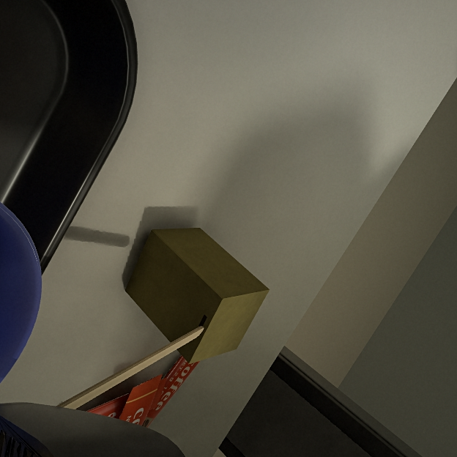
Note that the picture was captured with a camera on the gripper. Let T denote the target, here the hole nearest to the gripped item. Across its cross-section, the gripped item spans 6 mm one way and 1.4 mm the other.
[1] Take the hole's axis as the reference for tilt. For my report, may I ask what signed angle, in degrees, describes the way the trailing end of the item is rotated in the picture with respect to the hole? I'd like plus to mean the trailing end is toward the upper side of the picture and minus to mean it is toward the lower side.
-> -7°
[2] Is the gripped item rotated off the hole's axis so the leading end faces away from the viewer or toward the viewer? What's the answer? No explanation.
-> away
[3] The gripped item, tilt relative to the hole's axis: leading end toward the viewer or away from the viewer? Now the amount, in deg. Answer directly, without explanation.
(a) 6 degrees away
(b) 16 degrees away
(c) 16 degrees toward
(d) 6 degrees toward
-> b
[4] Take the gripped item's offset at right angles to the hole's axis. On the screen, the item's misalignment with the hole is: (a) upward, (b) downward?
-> (b) downward
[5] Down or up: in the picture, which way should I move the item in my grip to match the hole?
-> up
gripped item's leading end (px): (201,330)
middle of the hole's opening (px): (202,321)
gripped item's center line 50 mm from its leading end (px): (142,364)
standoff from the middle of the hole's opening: 2.2 mm
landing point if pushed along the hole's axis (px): (204,329)
